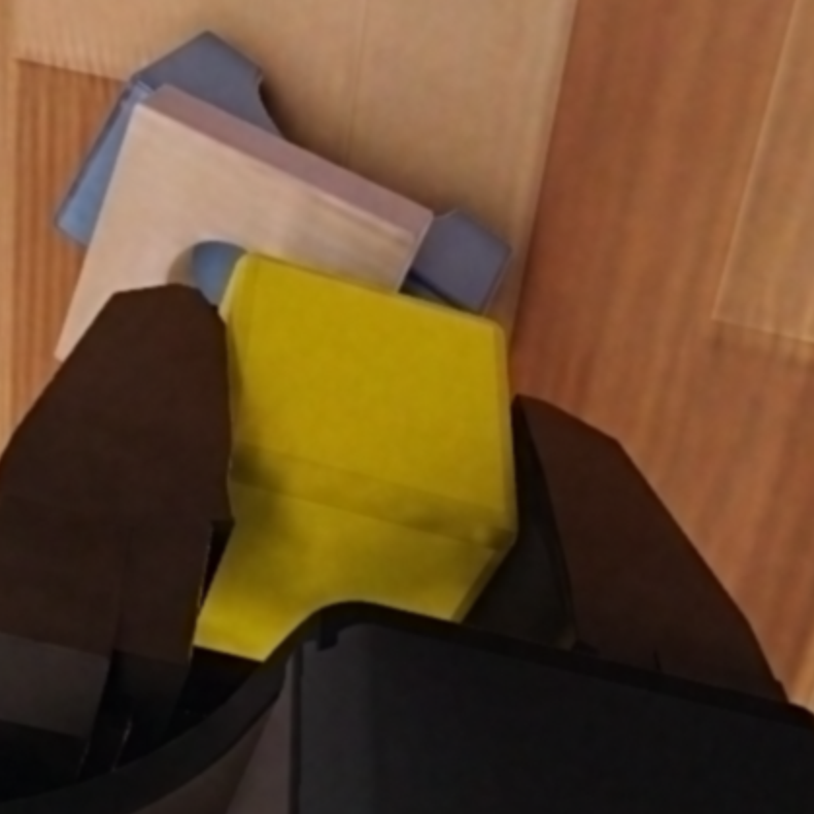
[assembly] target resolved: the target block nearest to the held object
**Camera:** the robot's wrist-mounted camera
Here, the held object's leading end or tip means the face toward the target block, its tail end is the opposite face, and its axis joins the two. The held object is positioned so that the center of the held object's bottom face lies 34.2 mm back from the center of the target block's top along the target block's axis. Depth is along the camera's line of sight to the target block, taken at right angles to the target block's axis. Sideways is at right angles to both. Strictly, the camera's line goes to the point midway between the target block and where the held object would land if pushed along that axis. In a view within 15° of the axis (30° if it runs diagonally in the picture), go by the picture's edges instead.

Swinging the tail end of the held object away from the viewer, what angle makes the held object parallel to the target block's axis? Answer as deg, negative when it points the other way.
-5.9
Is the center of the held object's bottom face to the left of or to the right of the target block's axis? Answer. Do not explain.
Right
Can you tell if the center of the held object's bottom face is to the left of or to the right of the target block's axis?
Right
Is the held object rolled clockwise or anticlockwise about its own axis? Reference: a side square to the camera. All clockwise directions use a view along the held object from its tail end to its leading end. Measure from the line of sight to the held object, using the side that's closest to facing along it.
Clockwise
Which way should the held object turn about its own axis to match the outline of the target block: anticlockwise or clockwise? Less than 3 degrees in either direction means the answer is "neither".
neither
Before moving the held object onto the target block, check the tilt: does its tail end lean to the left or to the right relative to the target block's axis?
Right
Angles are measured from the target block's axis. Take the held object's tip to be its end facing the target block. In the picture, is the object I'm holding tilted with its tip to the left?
Yes
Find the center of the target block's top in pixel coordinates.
(222, 302)
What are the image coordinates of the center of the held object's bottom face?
(287, 468)
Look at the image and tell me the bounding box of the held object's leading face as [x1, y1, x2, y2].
[108, 239, 508, 643]
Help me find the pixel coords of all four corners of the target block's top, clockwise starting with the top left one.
(132, 97), (419, 237), (304, 490), (49, 358)
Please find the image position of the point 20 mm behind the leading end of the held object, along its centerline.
(274, 612)
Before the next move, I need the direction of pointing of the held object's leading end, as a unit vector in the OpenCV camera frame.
[0.05, -0.63, 0.77]
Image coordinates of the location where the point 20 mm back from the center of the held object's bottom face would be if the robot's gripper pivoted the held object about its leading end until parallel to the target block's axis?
(224, 567)
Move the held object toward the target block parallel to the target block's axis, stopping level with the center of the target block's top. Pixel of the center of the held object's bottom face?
(368, 341)
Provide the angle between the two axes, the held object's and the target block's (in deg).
21.5 degrees
